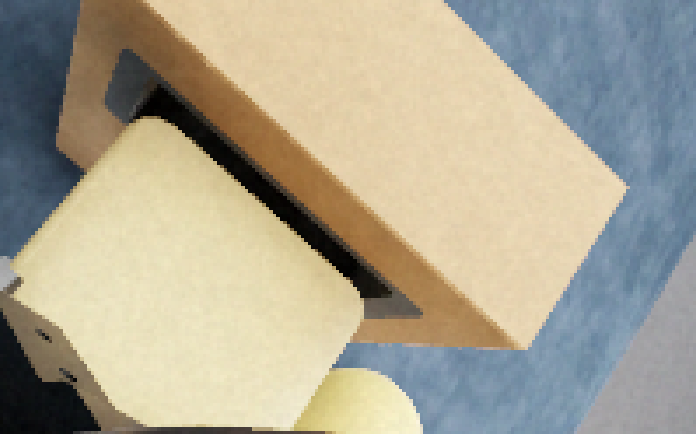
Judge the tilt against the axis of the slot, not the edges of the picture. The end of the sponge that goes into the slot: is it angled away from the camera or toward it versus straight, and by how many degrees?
Away from the camera, 1.6°

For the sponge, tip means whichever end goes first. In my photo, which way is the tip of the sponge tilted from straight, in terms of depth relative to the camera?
Away from the camera

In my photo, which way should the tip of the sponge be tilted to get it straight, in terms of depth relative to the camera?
Toward the camera
